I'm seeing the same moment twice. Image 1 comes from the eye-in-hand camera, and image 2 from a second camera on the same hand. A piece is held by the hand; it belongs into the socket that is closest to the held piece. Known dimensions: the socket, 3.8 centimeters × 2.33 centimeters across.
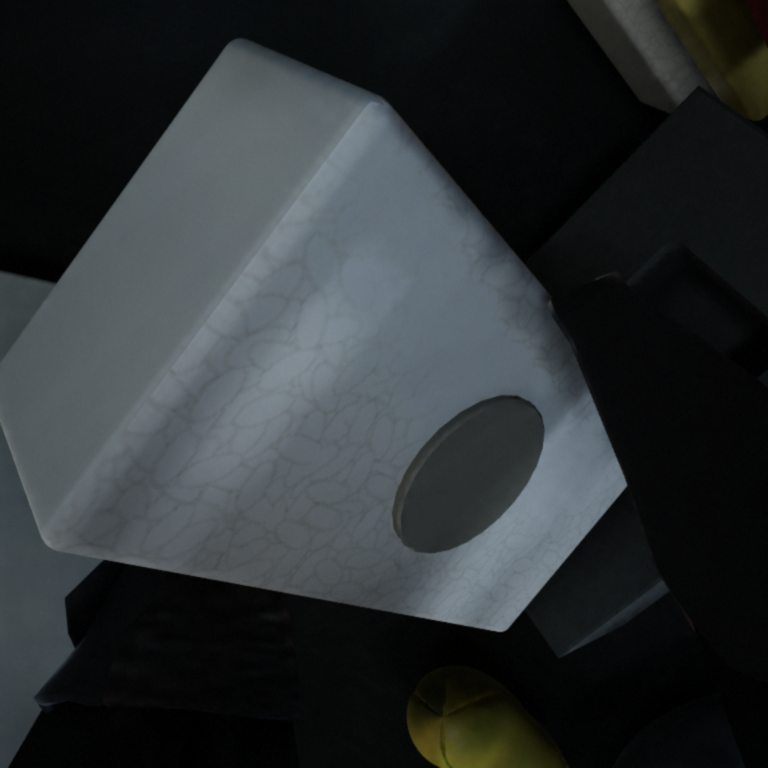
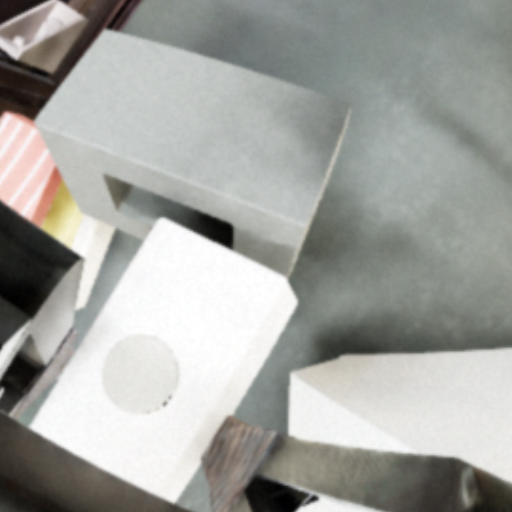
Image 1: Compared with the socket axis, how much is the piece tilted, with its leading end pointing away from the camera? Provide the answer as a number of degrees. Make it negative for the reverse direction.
-5
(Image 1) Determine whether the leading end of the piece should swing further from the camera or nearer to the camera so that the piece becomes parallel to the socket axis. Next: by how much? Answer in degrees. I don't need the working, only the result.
further, 5°
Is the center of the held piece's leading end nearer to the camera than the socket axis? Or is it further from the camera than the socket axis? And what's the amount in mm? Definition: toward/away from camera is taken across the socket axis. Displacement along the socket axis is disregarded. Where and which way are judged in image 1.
further, 7.6 mm
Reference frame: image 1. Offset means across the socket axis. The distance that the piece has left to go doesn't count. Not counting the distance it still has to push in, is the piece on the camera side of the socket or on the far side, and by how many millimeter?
On the far side, 7.6 mm.
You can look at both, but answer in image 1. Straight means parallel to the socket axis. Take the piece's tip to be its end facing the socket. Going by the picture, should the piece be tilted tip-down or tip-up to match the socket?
tip-up
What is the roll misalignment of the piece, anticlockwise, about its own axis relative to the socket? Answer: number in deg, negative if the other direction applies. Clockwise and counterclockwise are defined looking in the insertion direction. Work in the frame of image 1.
13
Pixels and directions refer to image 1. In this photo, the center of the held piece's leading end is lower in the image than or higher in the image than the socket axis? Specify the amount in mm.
lower, 20.0 mm
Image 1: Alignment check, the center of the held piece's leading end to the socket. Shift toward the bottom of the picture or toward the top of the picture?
up
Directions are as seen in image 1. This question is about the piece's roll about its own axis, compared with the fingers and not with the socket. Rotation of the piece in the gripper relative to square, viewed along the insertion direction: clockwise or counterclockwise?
Counterclockwise
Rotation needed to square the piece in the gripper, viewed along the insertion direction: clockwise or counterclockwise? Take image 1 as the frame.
Clockwise
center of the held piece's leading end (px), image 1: (532, 490)
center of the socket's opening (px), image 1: (629, 379)
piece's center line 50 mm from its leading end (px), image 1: (324, 367)
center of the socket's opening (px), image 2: (169, 217)
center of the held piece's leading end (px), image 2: (231, 258)
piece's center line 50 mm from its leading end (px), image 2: (128, 427)
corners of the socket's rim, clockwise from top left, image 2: (101, 172), (234, 224), (232, 259), (117, 211)
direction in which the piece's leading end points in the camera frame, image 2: [0.52, -0.83, 0.20]
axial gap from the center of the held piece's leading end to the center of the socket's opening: 5.7 mm
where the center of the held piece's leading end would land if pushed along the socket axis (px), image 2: (240, 239)
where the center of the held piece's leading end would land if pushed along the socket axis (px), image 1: (546, 491)
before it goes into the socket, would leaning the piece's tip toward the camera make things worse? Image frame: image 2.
yes
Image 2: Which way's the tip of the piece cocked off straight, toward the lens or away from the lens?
Toward
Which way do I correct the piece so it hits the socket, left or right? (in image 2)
left
